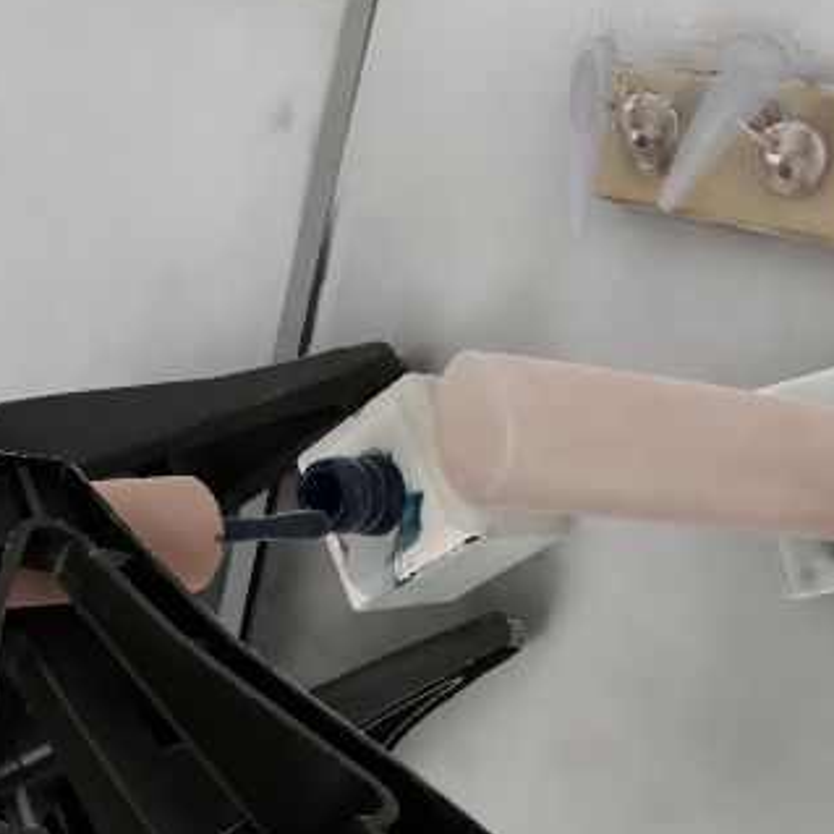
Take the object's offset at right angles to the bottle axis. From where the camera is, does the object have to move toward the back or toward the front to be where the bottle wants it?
back

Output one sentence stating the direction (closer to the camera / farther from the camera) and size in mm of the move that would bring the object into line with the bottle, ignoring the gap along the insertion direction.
Move it 5.9 mm farther from the camera.

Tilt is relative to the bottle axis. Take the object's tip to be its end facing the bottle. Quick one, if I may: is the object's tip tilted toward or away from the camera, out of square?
Toward

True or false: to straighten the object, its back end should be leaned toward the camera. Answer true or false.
true

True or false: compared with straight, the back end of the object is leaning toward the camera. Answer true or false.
false

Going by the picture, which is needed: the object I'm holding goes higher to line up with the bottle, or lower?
higher

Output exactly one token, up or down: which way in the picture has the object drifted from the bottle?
down

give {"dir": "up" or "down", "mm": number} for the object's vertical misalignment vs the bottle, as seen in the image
{"dir": "down", "mm": 4.4}
